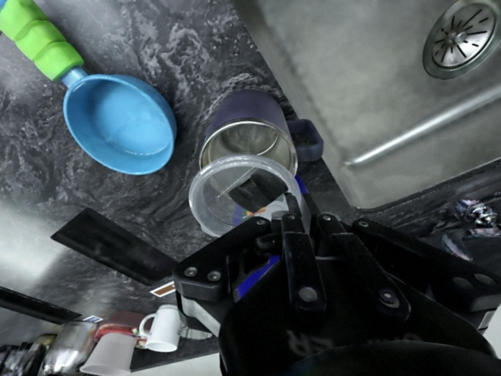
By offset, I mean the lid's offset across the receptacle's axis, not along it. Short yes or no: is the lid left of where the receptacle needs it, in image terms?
Yes

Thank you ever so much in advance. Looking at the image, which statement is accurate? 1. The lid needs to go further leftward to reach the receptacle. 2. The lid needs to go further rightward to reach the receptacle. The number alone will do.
2

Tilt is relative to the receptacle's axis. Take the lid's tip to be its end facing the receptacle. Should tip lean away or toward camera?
toward

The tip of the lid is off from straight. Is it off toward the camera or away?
away

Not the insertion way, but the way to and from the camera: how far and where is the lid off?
9 mm too far from the camera

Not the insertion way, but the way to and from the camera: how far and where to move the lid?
9 mm closer to the camera

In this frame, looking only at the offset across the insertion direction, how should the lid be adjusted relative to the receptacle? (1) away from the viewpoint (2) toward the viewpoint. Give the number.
2
